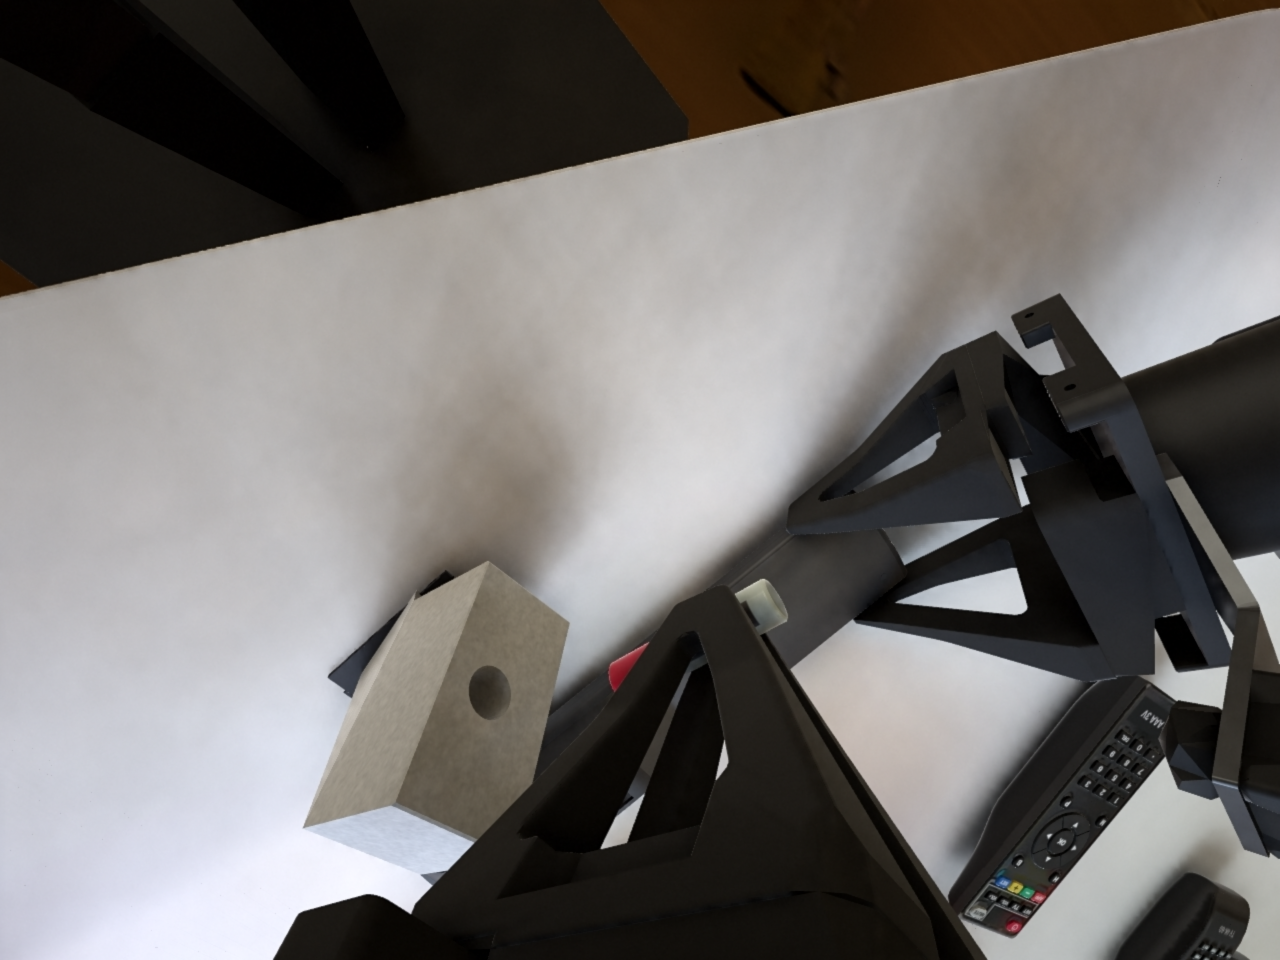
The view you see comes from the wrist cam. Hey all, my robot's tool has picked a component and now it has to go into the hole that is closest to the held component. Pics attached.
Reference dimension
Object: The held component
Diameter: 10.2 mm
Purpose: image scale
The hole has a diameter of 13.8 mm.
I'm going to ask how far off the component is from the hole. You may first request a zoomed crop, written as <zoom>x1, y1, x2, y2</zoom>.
<zoom>400, 540, 670, 810</zoom>
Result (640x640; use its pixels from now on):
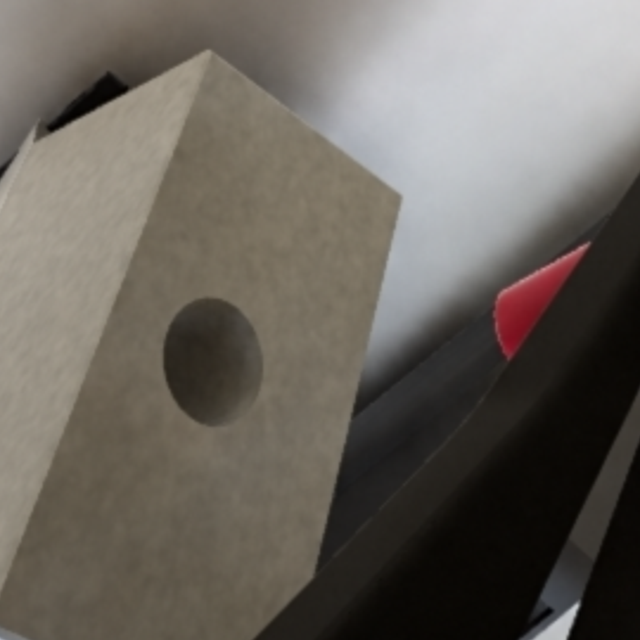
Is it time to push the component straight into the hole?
Not yet. Tilt the component's back end 9 deg toward the bottom of the picture and 10 deg toward the viewer, pivoting on its leading end. Shift the component 8 mm toward the top of the picture and 7 mm toward the viewer. Then push it straight in.
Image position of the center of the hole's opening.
[214, 360]
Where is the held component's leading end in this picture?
[514, 344]
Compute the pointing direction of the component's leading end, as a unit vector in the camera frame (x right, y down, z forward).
[-0.80, 0.53, 0.28]
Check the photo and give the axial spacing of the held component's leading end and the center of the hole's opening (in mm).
35 mm
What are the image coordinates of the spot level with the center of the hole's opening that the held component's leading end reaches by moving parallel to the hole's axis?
[281, 420]
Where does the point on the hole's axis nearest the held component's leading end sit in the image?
[444, 275]
